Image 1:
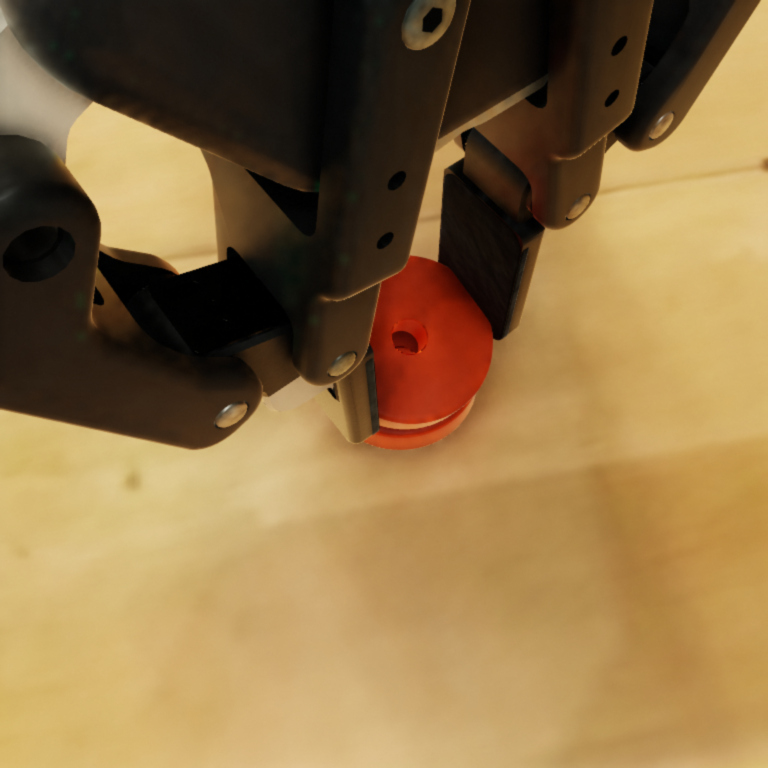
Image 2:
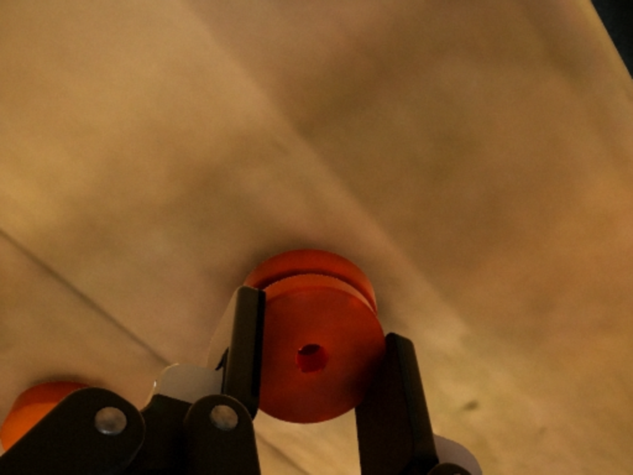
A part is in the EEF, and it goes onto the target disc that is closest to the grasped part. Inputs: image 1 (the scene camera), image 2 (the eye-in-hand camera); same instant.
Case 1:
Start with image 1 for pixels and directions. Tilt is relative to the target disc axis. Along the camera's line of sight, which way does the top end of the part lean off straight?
Toward the camera
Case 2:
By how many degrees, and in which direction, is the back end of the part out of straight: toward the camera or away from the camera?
13.8°, toward the camera
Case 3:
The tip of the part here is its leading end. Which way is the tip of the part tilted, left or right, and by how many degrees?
Left, 10.0 degrees
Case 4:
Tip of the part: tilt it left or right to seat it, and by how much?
Right by 10.0°
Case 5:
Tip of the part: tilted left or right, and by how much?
Left by 10.0°
